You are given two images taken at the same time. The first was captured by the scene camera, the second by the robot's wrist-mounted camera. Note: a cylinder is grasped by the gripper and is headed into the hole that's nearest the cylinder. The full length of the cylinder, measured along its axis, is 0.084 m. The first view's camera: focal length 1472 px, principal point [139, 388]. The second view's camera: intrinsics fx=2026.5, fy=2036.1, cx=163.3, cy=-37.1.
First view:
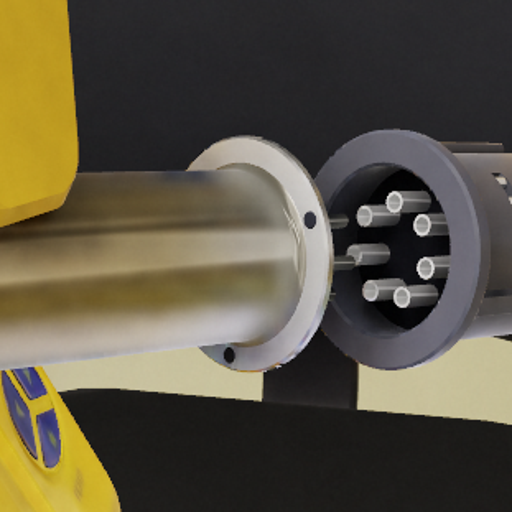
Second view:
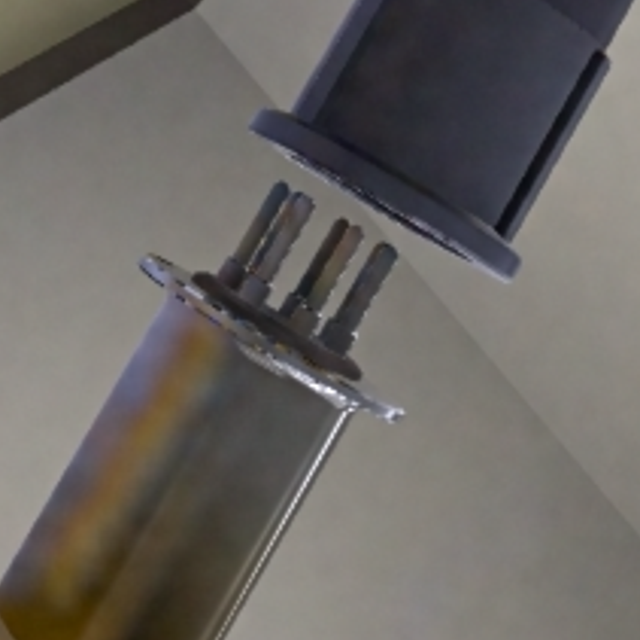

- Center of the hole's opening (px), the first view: [381, 251]
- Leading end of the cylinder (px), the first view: [318, 250]
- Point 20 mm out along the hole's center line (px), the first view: [265, 258]
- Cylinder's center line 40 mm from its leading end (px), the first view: [69, 267]
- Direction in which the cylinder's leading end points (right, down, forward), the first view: [0.77, -0.11, 0.63]
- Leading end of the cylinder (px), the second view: [340, 215]
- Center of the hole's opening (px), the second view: [377, 205]
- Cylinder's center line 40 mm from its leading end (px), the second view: [126, 584]
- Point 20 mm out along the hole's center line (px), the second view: [275, 381]
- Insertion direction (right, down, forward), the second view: [0.51, -0.85, 0.08]
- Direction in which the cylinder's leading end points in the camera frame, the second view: [0.51, -0.86, 0.07]
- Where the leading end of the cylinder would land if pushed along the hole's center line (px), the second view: [355, 189]
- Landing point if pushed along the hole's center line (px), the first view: [333, 249]

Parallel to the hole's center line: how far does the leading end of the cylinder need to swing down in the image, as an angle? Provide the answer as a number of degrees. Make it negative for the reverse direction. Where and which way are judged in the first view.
0.4

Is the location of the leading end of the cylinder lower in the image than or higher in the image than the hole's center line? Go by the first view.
Higher

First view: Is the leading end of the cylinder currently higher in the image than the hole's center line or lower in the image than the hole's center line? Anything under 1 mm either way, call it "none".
none

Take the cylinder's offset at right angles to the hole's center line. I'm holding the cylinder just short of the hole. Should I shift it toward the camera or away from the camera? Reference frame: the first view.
I should shift it toward the camera.

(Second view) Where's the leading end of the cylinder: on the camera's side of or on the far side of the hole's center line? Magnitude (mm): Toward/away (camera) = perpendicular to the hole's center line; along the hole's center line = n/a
Camera's side, 7.8 mm
